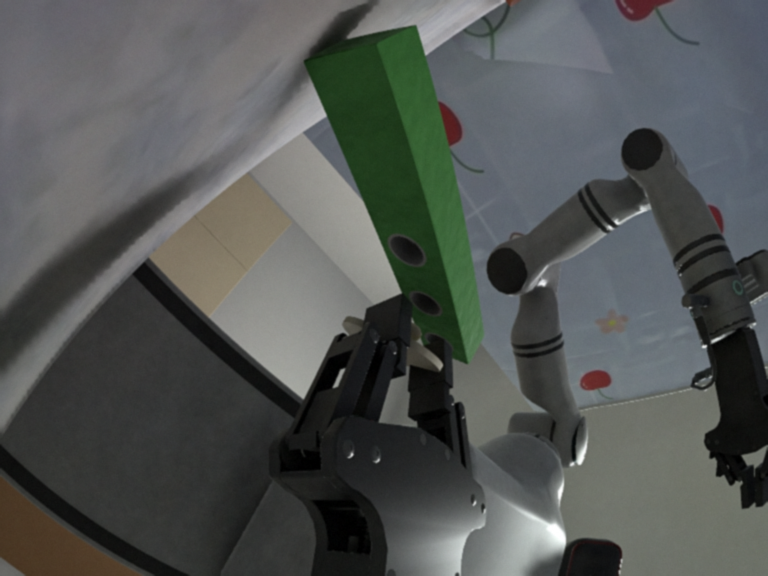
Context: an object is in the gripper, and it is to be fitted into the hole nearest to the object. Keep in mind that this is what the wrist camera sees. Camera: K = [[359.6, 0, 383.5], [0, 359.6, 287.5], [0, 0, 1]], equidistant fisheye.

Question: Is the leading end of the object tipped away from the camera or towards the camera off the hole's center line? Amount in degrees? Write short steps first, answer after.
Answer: Leading end at [411, 323]
10 mm back along its center line: [401, 342]
If it were straight, that would be at [400, 341]
The difference has a component of 0.6 px away from the camera
At about 0.78 px/mm, that's 0.6 / 0.78 = 0.8 mm
Its tail end leans asin(0.8 / 10) = 5° that way, so its leading end points towards the camera
Answer: towards, 5 deg
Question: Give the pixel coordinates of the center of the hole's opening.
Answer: [425, 303]
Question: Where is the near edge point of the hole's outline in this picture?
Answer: [429, 297]
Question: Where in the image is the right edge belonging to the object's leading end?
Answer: [422, 329]
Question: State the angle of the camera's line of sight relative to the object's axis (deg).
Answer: 71 deg
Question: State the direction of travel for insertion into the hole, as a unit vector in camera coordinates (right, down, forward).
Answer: [0.54, -0.72, 0.43]
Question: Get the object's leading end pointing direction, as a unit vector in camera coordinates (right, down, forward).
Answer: [0.49, -0.79, 0.37]
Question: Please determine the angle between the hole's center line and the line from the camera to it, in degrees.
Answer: 63 deg
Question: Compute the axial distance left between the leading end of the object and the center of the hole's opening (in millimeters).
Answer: 12.1 mm
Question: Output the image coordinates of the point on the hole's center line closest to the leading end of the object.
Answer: [412, 324]
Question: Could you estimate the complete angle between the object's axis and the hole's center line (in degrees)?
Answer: 6 deg
